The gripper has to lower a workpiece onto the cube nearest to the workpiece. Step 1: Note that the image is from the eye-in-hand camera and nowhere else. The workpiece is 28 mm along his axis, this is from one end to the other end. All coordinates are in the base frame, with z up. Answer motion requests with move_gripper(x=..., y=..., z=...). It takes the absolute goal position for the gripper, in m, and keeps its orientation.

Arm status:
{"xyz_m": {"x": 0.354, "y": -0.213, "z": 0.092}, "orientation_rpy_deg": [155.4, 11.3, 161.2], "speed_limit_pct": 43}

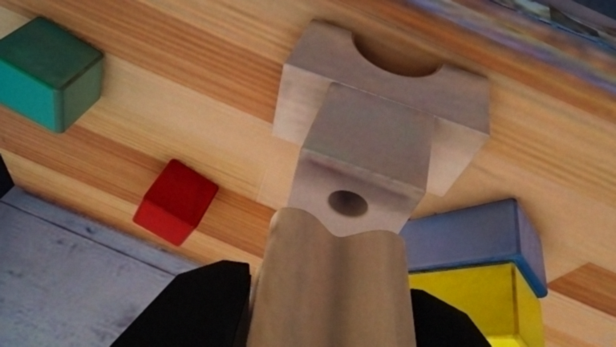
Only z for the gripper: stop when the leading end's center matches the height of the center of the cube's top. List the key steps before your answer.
Now at {"x": 0.354, "y": -0.213, "z": 0.092}
Move by {"x": 0.000, "y": 0.000, "z": -0.024}
x: 0.354 + 0.000 = 0.354
y: -0.213 + 0.000 = -0.213
z: 0.092 - 0.024 = 0.068
Answer: move_gripper(x=0.354, y=-0.213, z=0.068)
